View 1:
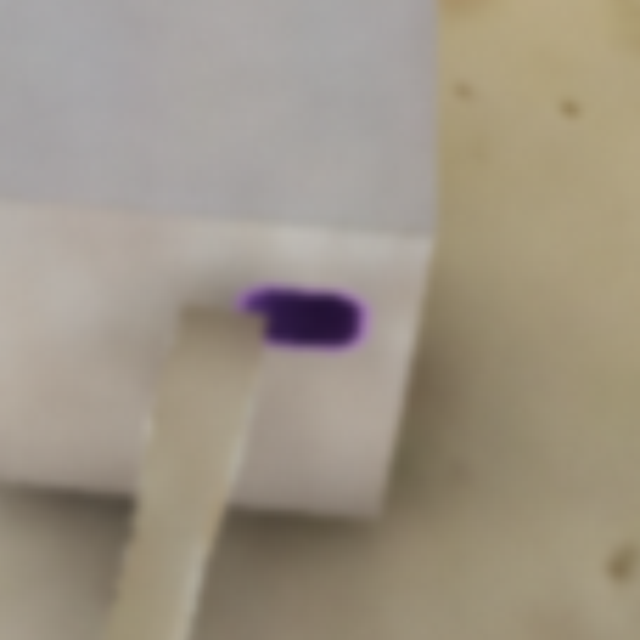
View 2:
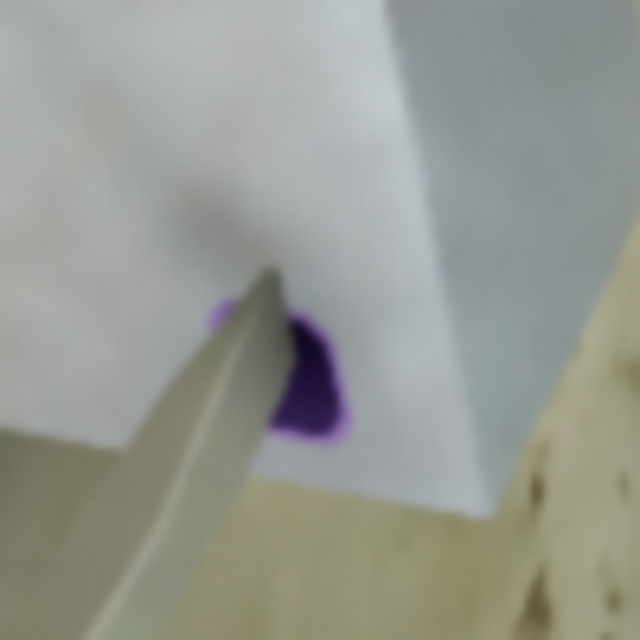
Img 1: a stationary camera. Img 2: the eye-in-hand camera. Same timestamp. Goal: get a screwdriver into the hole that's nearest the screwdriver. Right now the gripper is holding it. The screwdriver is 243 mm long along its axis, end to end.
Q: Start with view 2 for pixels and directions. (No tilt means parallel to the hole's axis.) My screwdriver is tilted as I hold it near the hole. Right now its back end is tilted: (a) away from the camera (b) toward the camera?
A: b

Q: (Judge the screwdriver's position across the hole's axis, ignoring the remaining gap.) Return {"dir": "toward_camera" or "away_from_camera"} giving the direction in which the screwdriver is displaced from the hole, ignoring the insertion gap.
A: {"dir": "toward_camera"}

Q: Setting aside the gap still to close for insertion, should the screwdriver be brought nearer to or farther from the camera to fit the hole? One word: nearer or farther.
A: farther
